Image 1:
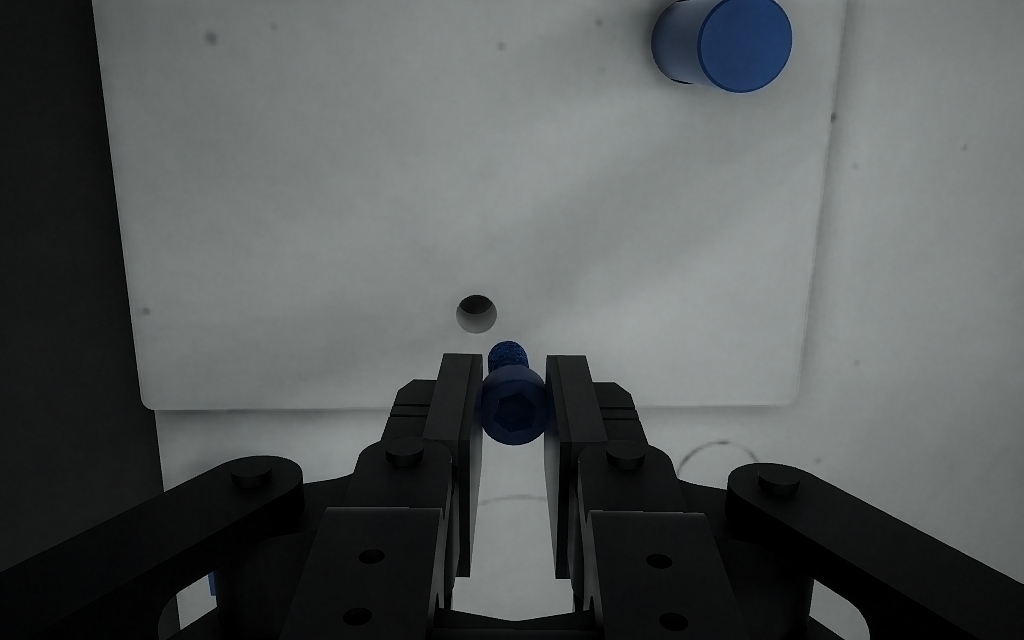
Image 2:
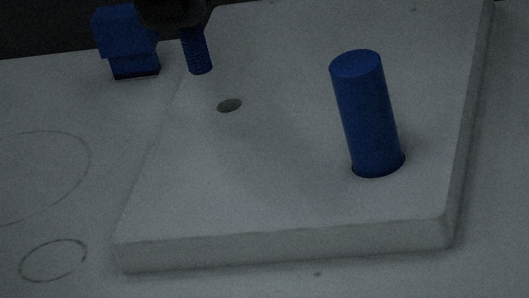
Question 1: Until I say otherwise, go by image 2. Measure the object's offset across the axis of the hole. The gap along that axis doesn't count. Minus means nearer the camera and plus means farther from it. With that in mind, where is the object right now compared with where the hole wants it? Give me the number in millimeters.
-4.3 mm

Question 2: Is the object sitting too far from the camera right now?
No

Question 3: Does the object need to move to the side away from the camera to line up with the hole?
Yes

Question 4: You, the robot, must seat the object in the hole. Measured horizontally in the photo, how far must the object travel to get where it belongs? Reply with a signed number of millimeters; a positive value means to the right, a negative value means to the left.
+5.7 mm
